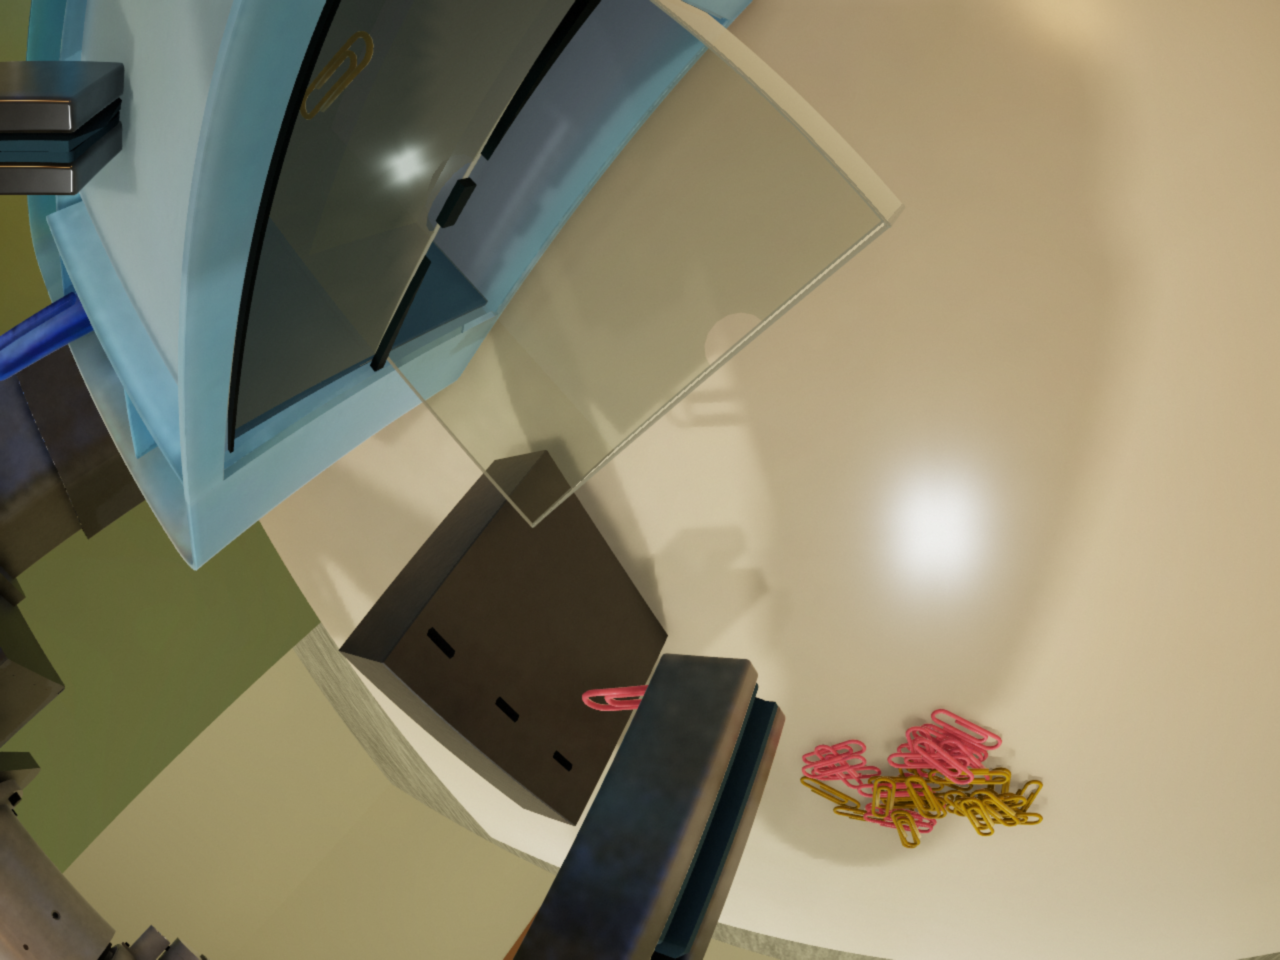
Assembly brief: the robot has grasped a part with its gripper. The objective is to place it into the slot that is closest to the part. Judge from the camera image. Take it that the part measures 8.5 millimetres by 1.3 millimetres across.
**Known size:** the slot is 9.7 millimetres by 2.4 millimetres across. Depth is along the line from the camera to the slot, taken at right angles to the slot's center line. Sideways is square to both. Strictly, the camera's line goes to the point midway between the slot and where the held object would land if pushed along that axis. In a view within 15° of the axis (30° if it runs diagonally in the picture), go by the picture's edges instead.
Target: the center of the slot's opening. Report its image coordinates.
(507, 709)
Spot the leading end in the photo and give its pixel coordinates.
(584, 701)
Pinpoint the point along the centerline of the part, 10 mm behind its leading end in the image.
(621, 699)
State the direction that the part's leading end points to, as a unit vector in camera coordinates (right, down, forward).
[-0.87, 0.24, 0.42]
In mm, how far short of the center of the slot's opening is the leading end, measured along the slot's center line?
24.2 mm
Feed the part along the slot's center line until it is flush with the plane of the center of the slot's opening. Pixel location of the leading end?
(513, 688)
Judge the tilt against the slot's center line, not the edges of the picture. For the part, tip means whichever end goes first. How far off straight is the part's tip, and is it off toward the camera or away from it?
5°, toward the camera
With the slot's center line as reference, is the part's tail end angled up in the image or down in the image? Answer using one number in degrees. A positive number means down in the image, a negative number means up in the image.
-11
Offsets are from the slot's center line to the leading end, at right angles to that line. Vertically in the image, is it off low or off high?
High
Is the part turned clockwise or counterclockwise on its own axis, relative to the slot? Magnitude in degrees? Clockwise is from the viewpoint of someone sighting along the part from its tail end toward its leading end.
Counterclockwise, 4°
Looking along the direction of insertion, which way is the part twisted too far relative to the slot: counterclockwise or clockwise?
counterclockwise
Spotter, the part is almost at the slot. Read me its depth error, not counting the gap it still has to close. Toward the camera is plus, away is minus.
-0.7 mm
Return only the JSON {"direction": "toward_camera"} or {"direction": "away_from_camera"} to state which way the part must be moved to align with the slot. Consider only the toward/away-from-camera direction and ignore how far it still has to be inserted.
{"direction": "toward_camera"}
